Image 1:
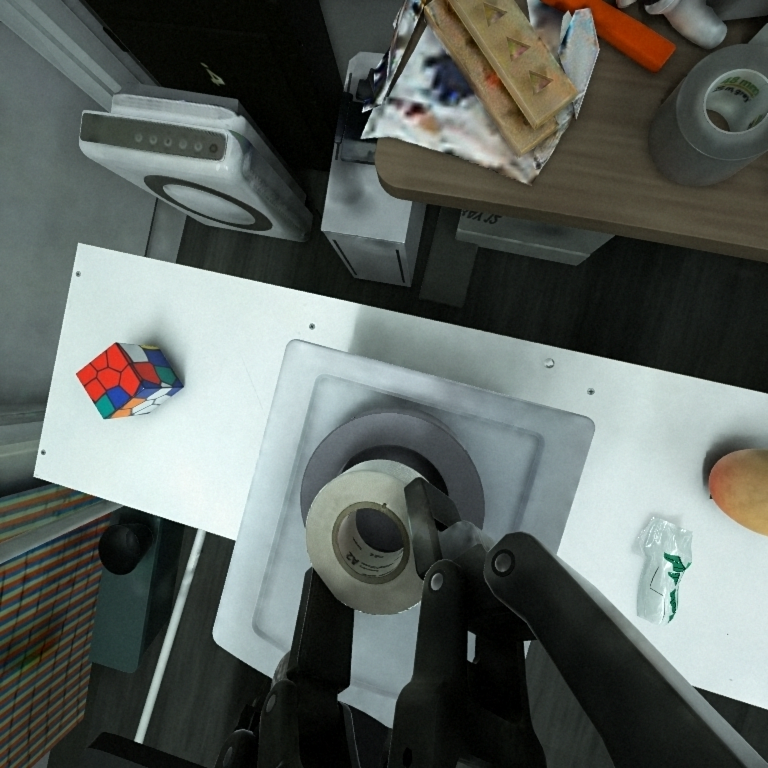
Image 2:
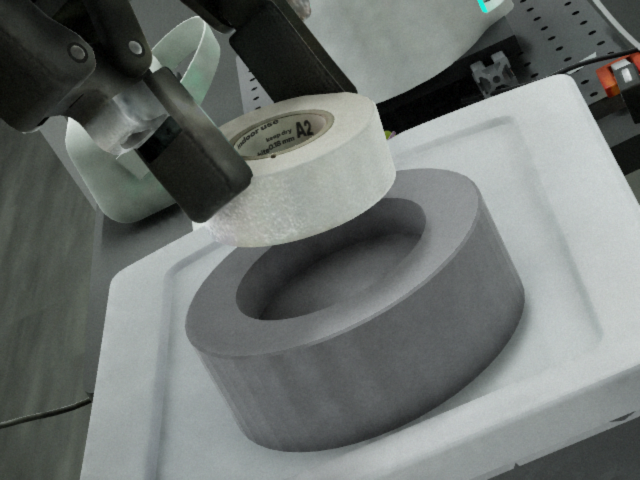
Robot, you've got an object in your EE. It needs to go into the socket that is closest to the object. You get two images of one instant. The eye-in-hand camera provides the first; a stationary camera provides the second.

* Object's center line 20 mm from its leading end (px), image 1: [369, 542]
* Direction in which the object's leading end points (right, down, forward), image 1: [0.27, 0.00, 0.96]
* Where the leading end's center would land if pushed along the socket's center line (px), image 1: [388, 506]
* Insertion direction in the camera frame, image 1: [0.13, -0.02, 0.99]
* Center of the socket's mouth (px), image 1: [389, 504]
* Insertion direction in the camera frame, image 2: [0.42, 0.82, 0.39]
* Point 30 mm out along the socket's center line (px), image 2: [283, 167]
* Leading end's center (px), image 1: [383, 522]
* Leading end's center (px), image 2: [300, 199]

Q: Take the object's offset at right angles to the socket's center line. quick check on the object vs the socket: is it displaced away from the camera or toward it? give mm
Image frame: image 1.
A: away from the camera, 0.9 mm

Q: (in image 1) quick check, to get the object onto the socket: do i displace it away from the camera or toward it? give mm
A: toward the camera, 0.9 mm
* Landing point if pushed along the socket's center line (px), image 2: [329, 255]
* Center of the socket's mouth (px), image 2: [329, 256]
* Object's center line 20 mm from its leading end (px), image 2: [279, 134]
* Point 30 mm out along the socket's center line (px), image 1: [381, 531]
